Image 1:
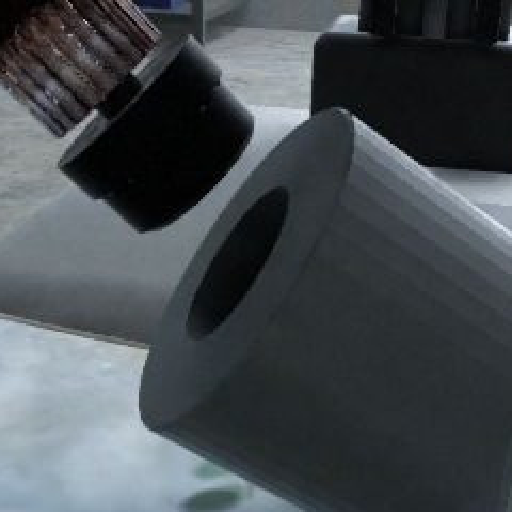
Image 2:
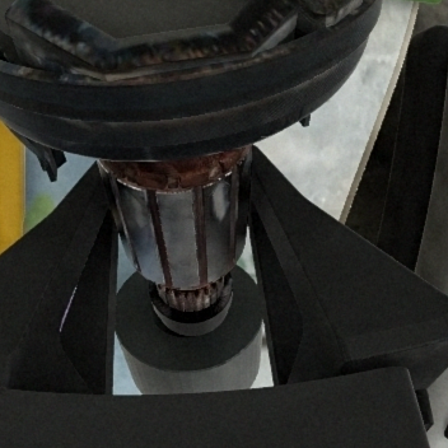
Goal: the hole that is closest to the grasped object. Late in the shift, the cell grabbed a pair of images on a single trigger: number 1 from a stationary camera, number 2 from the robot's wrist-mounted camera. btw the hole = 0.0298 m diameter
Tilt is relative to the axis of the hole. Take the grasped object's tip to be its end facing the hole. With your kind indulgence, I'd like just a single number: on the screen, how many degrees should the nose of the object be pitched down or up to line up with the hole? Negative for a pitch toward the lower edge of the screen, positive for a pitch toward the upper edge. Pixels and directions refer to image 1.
+12.0°
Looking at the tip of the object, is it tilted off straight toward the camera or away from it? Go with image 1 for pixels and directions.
Away
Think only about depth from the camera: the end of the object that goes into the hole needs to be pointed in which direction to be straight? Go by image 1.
Toward the camera
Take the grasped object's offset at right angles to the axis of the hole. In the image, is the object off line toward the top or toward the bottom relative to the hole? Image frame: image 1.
Toward the top
